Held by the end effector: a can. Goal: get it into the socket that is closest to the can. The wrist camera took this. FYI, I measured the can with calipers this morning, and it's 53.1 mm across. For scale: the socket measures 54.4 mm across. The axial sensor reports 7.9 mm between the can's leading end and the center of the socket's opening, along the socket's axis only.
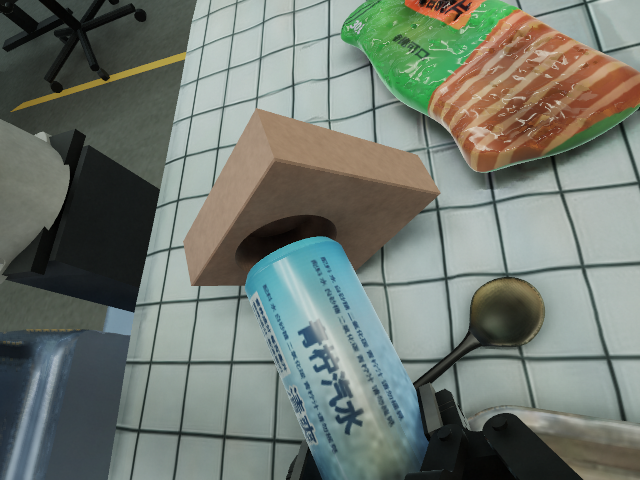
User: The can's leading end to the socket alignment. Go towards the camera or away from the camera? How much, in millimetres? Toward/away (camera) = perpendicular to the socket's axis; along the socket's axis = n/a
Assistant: away, 0.3 mm
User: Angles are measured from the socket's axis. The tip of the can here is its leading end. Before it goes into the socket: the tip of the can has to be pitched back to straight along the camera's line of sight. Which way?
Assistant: Away from the lens
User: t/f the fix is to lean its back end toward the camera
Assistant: true
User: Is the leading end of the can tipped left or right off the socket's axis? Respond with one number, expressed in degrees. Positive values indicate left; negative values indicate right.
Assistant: 6
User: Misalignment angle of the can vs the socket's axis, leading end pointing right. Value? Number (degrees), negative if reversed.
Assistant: -6
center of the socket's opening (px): (287, 247)
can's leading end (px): (290, 260)
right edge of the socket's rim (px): (336, 231)
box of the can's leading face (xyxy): [245, 235, 332, 283]
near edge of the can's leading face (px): (286, 244)
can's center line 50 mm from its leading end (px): (332, 352)
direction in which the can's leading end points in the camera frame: [-0.42, -0.85, 0.32]
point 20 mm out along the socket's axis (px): (298, 280)
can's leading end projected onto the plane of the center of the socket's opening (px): (286, 247)
